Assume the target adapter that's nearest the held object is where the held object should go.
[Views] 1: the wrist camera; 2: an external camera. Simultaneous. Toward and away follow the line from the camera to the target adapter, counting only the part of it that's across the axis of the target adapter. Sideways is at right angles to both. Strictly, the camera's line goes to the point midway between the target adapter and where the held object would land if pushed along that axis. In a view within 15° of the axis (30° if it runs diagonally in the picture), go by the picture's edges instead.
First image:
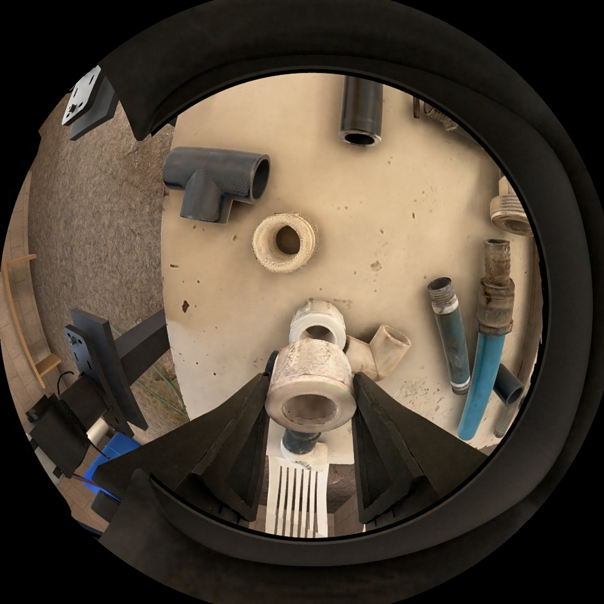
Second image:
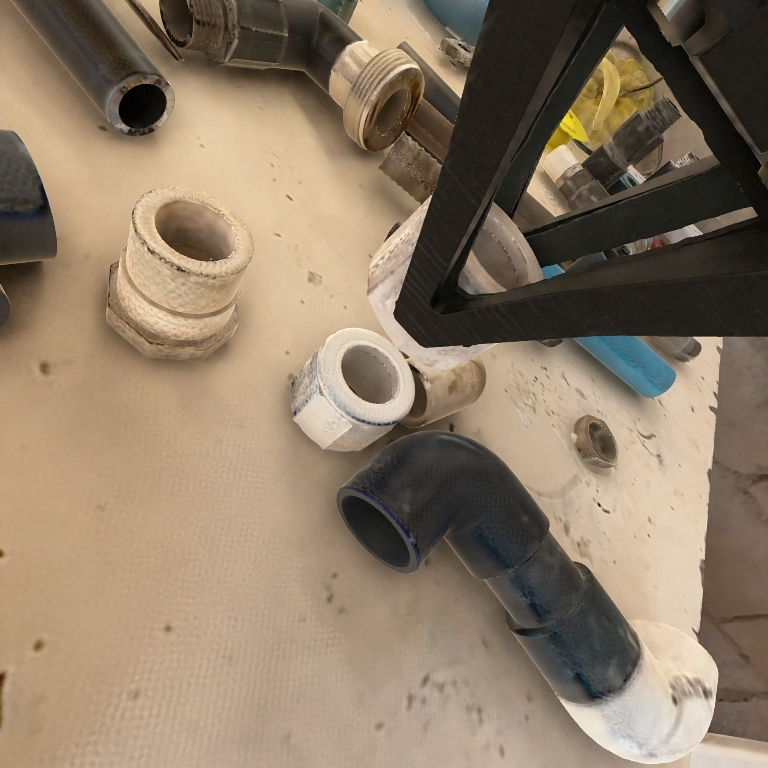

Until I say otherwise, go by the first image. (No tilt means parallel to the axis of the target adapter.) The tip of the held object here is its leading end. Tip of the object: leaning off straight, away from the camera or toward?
Toward
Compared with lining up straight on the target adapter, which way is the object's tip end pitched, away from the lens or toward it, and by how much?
Toward the lens, 5.6°
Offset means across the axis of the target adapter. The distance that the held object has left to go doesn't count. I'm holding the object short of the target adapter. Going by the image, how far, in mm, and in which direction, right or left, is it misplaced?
2.2 mm, left
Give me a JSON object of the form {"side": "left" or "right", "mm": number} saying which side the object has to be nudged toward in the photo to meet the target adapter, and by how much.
{"side": "right", "mm": 2.2}
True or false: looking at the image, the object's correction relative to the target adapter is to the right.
True
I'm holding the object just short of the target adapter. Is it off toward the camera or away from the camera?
It's off toward the camera.
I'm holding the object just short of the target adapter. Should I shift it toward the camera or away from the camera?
I should shift it away from the camera.
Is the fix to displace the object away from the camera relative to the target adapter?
Yes
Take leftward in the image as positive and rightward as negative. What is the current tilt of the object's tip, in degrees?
1.8°
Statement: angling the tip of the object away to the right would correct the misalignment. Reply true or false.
true
